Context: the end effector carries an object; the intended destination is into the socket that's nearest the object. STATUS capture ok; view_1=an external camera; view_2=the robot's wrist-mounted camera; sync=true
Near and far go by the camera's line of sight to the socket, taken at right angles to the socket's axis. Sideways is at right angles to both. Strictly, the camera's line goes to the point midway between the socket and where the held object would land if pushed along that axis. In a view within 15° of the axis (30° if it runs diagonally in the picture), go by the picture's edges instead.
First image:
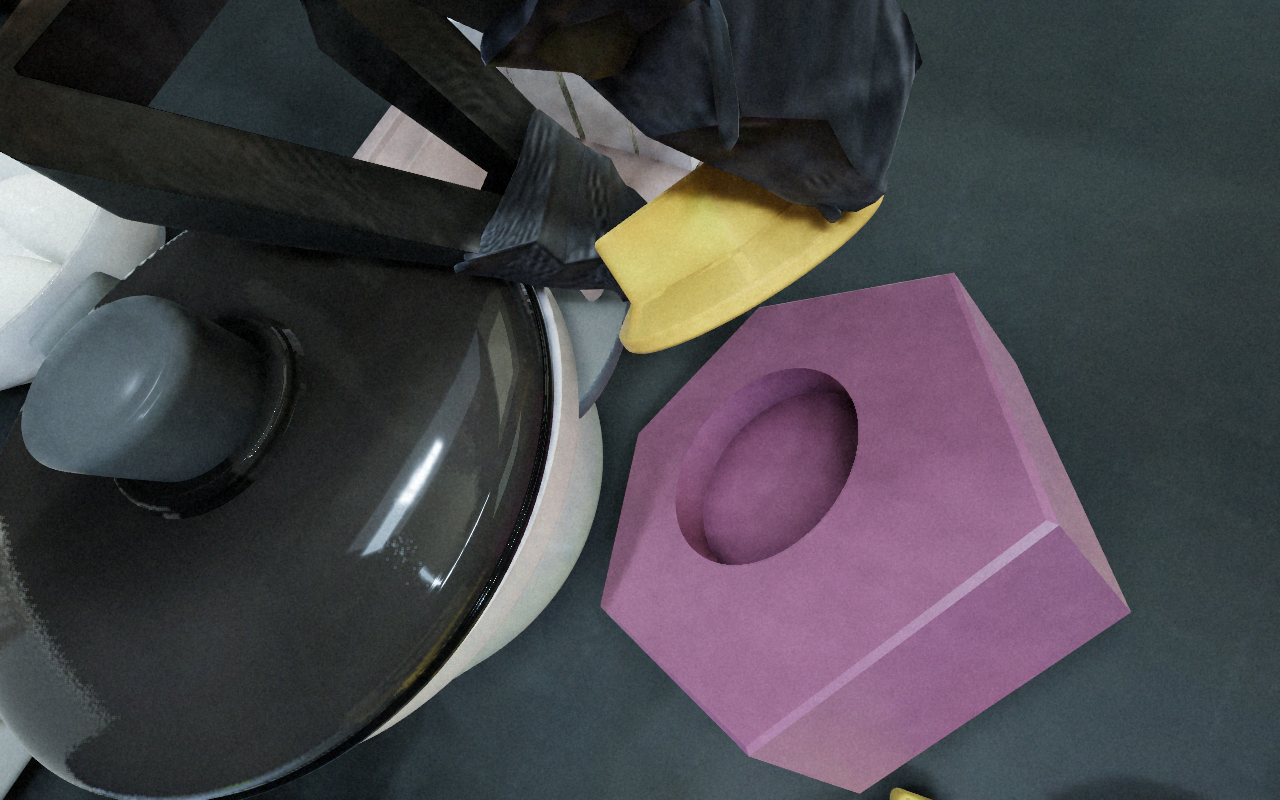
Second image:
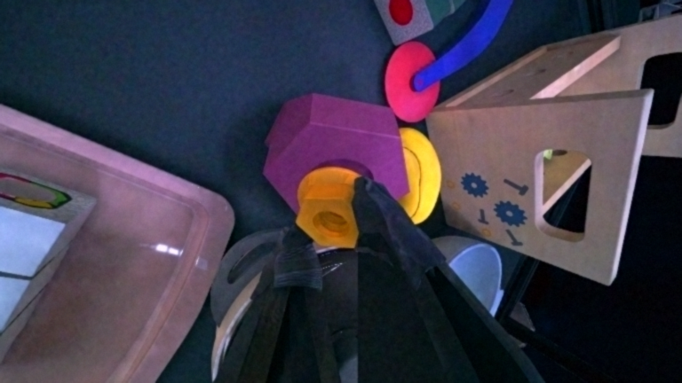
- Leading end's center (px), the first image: (741, 271)
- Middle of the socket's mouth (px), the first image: (753, 458)
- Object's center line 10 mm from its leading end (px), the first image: (699, 199)
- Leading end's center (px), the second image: (339, 202)
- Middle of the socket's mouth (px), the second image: (340, 184)
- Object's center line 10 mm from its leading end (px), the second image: (332, 219)
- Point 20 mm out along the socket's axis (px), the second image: (340, 214)
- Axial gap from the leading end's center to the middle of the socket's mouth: 27.5 mm
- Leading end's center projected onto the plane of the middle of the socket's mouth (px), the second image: (338, 156)
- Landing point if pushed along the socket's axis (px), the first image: (858, 391)

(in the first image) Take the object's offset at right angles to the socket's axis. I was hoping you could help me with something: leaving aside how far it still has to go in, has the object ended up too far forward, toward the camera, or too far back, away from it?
forward

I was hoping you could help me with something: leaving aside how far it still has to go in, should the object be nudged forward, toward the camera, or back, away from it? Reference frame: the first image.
back

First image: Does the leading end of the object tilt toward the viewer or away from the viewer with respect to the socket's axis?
Toward

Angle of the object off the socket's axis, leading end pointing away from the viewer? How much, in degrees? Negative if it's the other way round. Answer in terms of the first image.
-10

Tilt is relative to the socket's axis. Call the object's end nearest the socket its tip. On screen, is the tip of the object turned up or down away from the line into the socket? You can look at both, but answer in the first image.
down

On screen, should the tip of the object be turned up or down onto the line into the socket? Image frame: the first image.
up

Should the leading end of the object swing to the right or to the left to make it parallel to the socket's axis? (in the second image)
Left

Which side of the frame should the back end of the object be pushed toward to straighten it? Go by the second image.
Right
